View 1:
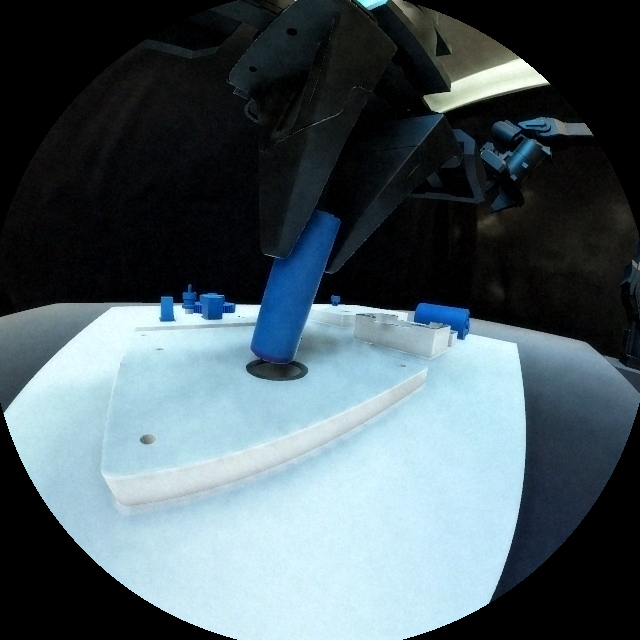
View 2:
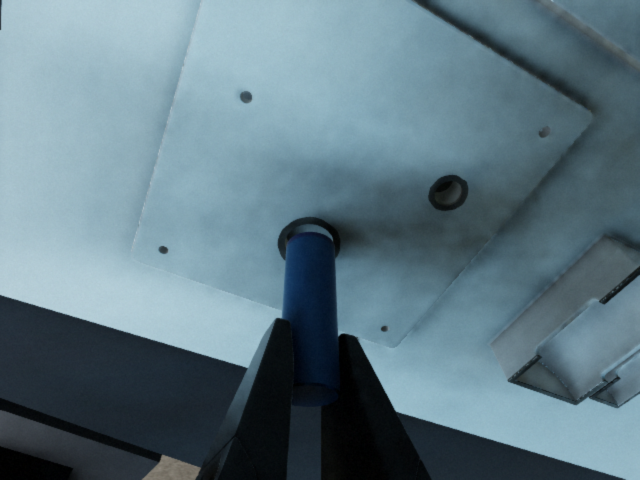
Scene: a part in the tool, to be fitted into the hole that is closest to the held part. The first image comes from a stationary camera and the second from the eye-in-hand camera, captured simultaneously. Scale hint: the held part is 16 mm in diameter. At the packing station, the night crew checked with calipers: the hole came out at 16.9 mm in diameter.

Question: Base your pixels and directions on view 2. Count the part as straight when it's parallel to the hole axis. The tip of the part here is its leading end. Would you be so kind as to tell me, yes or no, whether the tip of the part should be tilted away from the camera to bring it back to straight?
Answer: Yes
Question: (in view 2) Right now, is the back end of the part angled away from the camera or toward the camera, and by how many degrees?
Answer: Away from the camera, 15.6 degrees
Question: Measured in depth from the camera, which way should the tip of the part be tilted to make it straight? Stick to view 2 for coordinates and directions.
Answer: Away from the camera
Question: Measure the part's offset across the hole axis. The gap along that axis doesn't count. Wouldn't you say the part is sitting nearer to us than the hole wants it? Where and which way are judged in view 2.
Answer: Yes
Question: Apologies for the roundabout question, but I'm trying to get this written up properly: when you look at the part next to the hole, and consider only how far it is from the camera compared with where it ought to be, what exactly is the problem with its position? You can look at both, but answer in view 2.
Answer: It's too close to the camera
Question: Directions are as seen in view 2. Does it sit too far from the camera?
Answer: No.
